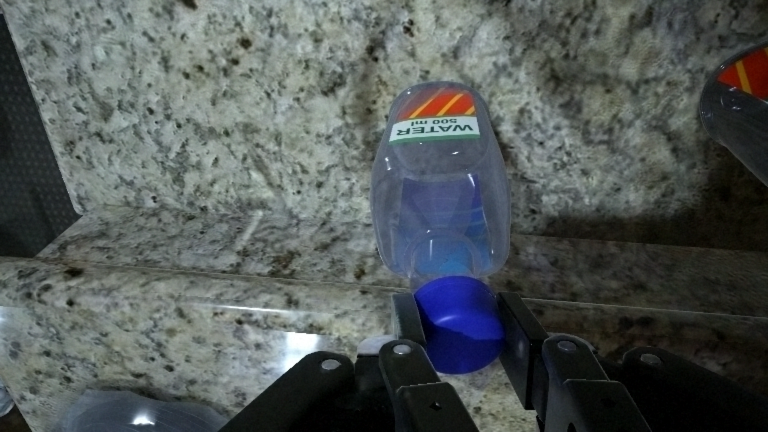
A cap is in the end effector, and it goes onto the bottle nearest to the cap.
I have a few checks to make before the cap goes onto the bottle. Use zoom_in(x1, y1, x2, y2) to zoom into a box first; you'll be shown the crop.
zoom_in(380, 210, 530, 360)
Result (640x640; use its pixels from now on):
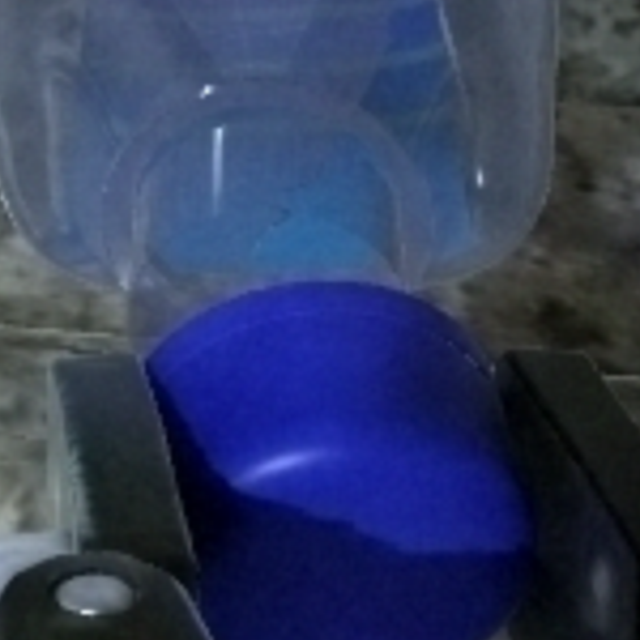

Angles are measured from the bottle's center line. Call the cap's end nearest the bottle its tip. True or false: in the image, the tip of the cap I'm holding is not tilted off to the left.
False

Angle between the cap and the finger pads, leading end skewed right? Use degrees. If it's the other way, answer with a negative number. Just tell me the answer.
0

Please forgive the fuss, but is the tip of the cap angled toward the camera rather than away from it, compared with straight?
Yes

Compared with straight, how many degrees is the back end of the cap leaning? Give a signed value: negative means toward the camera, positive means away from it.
+3°

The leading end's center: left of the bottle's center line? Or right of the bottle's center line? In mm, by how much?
Right, 3 mm

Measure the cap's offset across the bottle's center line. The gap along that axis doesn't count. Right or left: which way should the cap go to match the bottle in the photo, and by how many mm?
Left, 3 mm

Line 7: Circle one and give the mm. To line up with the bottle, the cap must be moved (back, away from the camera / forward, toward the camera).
Back, away from the camera, 3 mm

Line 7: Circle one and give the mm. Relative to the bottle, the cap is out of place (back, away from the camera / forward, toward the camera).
Forward, toward the camera, 3 mm

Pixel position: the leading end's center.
x=307, y=417

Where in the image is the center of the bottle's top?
x=267, y=325

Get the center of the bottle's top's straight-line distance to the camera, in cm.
18.8 cm

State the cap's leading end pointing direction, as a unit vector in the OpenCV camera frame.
[-0.03, -0.56, 0.83]

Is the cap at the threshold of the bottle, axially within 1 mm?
No

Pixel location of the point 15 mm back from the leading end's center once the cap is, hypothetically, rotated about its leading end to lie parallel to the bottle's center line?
x=311, y=552

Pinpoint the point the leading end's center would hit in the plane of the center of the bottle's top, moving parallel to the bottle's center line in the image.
x=303, y=300

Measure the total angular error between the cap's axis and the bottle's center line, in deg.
8°
